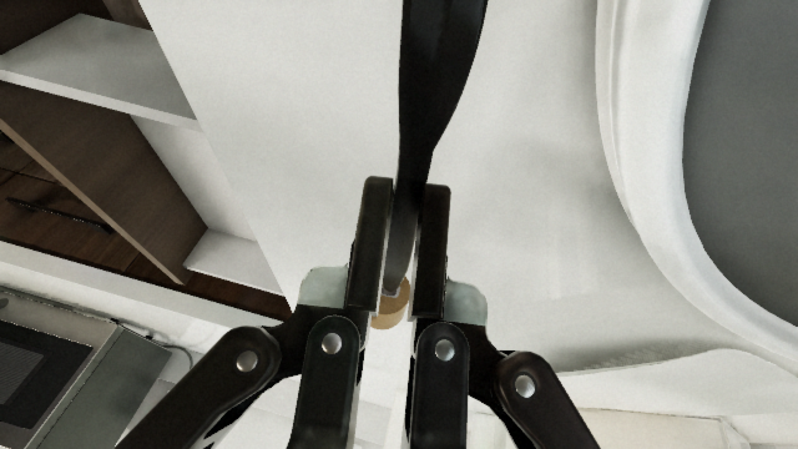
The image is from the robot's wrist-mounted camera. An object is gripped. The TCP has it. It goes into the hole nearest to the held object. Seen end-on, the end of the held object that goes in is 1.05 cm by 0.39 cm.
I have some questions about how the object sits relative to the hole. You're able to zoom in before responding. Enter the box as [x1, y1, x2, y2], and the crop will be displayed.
[320, 220, 450, 350]
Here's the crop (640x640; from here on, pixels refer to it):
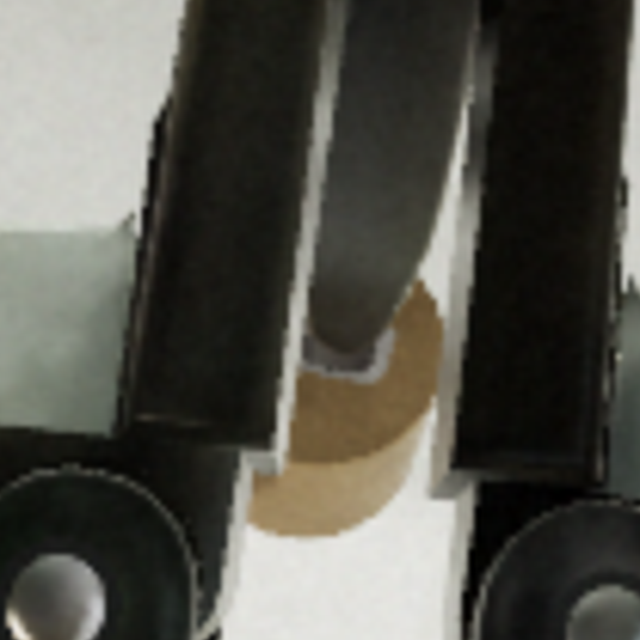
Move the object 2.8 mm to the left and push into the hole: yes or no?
No. Turn the object 18° clockwise, as seen from its tail end. Then make that move, and push it straight in.
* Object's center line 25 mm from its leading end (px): (360, 238)
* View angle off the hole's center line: 23°
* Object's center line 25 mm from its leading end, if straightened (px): (366, 236)
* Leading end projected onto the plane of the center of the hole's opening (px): (344, 347)
